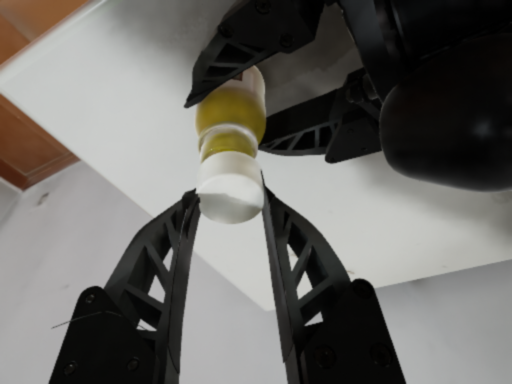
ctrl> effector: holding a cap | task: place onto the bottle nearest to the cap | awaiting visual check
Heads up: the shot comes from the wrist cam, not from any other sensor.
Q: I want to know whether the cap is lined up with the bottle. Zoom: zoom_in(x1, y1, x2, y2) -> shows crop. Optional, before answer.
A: zoom_in(180, 120, 290, 230)
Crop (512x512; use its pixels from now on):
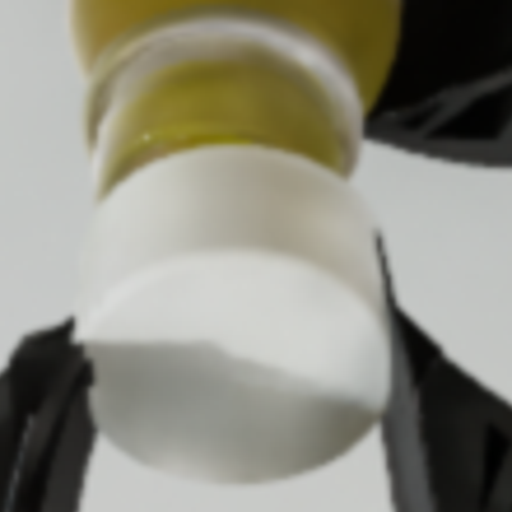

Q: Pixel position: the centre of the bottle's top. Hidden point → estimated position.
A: [220, 223]

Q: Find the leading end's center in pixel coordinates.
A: [236, 268]

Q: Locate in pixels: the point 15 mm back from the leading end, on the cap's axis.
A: [236, 370]

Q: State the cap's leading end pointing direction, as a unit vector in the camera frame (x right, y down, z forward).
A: [-0.06, -0.68, 0.73]

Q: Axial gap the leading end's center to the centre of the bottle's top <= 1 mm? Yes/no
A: no

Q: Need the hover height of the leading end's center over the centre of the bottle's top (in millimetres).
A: 10 mm

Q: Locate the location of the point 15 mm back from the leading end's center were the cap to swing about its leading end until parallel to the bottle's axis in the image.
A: [227, 378]

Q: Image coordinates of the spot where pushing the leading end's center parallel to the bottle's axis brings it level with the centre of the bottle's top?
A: [241, 204]

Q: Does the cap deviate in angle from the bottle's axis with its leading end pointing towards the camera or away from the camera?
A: away

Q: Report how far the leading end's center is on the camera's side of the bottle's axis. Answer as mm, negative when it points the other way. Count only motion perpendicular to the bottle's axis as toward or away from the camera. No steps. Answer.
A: 3

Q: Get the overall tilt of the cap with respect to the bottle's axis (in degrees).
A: 5 deg
